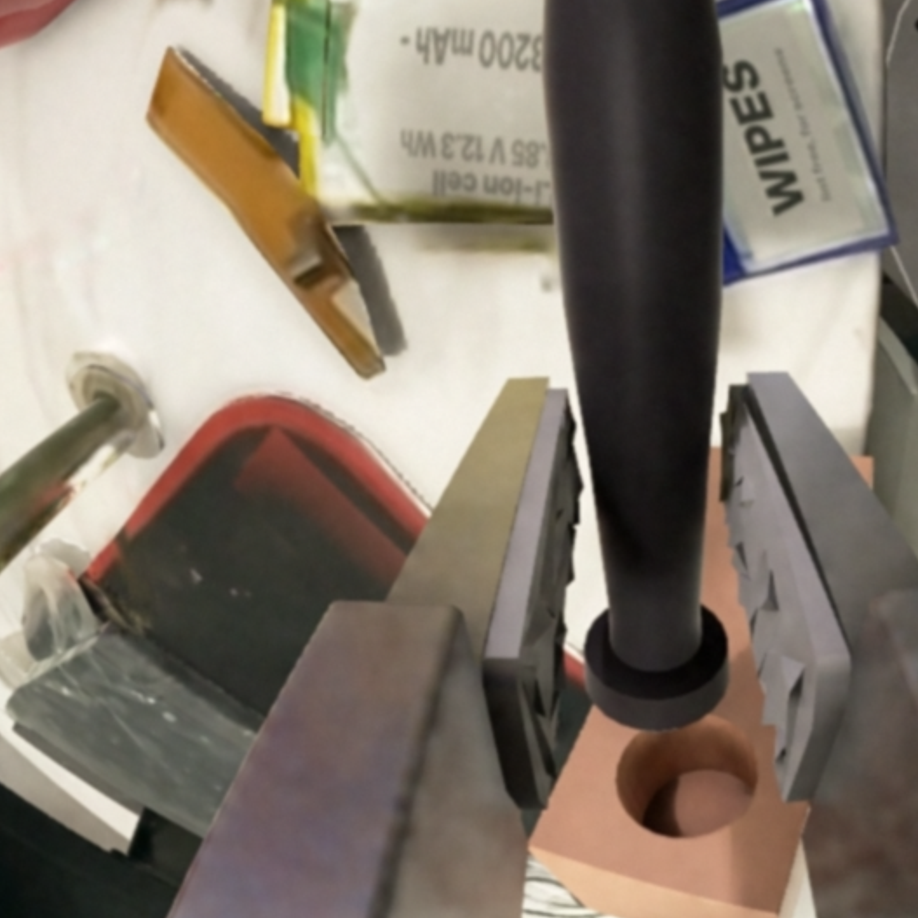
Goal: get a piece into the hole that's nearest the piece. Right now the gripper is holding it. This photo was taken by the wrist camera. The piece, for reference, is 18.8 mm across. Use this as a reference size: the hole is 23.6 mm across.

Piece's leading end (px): [657, 682]
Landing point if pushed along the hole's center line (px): [685, 771]
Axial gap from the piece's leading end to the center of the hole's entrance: 27.8 mm
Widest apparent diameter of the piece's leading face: 134 px
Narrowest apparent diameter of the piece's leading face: 104 px
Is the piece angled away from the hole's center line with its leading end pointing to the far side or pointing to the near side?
Near side
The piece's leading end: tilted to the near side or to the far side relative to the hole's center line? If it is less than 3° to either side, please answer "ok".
ok
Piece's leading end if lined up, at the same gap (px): [658, 684]
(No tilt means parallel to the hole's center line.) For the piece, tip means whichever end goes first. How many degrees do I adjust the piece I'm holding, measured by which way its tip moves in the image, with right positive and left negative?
9°
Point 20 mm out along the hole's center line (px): [667, 713]
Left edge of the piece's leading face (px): [591, 695]
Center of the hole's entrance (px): [686, 772]
